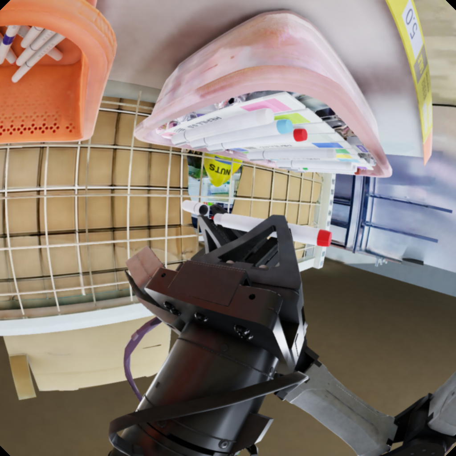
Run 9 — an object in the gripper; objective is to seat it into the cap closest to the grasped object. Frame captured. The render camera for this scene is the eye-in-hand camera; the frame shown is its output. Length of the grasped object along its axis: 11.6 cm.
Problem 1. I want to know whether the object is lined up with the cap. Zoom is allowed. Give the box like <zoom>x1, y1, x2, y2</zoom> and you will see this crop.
<zoom>170, 150, 270, 250</zoom>
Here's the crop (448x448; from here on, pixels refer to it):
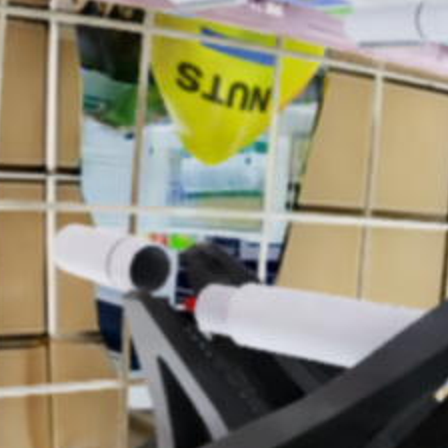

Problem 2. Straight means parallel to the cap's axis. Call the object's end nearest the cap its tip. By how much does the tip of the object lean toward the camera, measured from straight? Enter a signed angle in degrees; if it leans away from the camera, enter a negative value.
12°

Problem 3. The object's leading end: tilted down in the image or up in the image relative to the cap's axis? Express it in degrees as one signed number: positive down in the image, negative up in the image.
5

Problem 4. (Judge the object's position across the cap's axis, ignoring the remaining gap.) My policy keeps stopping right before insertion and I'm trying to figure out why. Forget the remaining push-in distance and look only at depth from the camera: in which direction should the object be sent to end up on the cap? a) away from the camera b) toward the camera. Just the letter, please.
a
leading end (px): (185,303)
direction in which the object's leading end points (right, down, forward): [-0.78, -0.16, 0.61]
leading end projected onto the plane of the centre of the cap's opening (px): (138,288)
